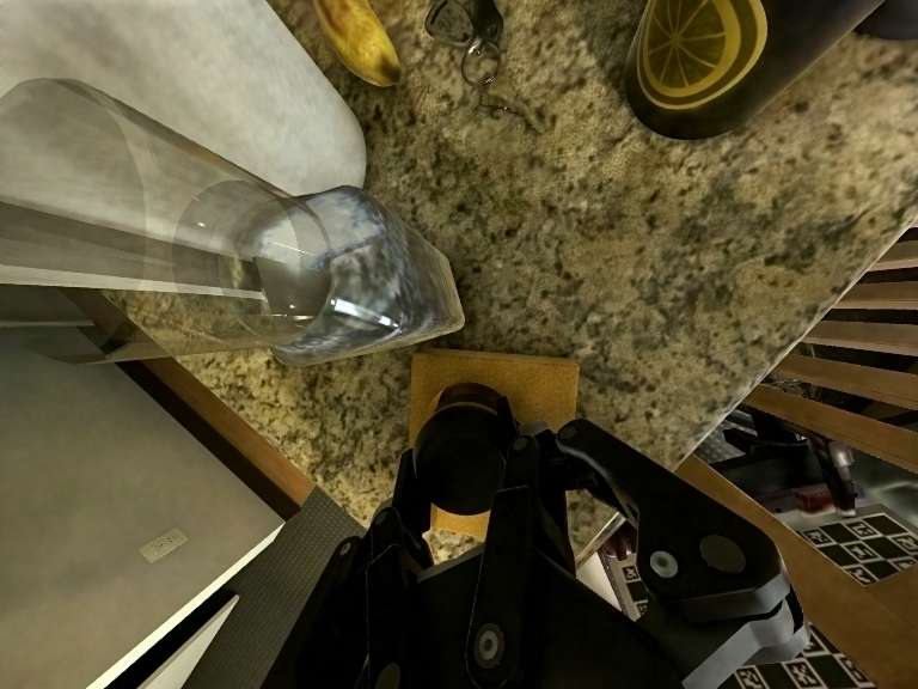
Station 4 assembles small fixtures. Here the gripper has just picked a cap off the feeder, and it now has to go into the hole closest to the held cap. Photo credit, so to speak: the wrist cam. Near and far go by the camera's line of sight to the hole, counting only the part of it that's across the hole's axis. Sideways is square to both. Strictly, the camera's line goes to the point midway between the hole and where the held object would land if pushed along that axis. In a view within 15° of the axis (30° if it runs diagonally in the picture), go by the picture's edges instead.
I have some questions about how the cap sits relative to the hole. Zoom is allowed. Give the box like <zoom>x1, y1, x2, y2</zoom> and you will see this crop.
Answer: <zoom>390, 380, 540, 530</zoom>
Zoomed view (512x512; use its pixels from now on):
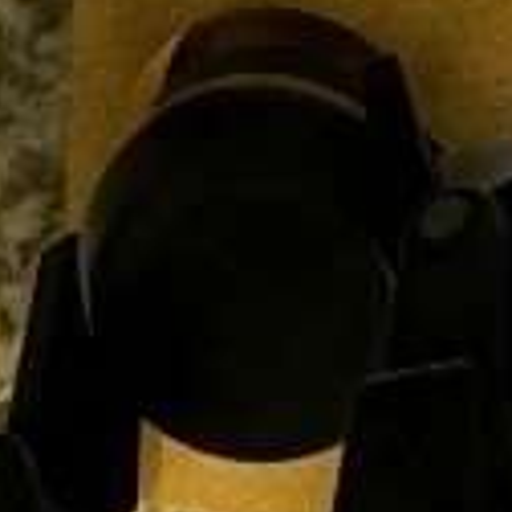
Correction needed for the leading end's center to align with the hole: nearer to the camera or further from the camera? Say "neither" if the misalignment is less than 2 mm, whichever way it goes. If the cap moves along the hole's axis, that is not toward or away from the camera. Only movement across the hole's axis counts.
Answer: neither
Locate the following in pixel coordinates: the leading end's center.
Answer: x=267, y=175
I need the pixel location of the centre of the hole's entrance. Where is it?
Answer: x=271, y=165
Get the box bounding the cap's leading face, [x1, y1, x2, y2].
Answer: [133, 43, 405, 301]
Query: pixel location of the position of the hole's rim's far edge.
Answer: x=204, y=298
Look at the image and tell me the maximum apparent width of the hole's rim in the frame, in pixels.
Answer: 327
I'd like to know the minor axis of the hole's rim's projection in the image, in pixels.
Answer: 301
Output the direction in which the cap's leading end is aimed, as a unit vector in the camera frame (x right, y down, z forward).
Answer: [0.08, -0.16, 0.98]
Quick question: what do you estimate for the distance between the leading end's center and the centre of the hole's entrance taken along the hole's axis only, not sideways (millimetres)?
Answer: 4
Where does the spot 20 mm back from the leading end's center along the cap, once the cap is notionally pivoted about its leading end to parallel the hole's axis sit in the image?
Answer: x=243, y=222
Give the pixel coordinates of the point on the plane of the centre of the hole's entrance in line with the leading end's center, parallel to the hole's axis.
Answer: x=271, y=166
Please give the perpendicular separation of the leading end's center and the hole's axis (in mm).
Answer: 0
